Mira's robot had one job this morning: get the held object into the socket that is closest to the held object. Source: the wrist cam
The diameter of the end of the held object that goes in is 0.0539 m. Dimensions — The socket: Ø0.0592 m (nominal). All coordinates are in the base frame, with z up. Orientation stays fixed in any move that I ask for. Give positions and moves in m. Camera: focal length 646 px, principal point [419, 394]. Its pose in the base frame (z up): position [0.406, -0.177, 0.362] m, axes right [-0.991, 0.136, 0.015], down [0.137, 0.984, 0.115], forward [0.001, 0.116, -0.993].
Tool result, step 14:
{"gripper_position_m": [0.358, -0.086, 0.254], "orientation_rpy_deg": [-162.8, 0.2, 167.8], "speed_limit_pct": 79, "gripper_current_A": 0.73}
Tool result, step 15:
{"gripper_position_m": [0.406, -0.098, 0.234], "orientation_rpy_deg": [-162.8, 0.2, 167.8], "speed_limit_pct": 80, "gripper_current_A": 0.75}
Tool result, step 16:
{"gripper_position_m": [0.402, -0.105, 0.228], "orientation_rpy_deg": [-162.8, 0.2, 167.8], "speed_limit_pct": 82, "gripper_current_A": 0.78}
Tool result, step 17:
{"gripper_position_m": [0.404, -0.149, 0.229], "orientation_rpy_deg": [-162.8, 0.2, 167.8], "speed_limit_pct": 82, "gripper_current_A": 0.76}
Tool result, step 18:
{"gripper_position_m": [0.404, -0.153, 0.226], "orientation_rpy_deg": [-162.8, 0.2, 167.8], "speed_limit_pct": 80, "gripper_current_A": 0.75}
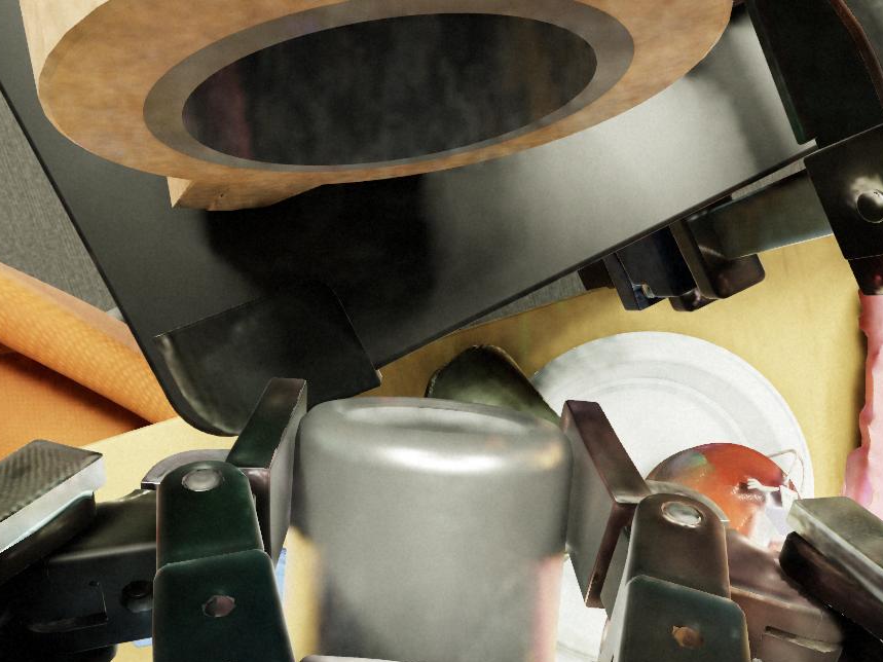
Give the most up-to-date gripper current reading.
0.75 A
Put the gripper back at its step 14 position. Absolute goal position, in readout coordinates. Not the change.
[0.358, -0.086, 0.254]
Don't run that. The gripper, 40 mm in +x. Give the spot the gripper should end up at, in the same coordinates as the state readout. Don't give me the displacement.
[0.444, -0.153, 0.226]
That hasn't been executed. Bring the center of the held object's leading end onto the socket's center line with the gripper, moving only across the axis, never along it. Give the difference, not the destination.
[0.001, 0.000, 0.023]
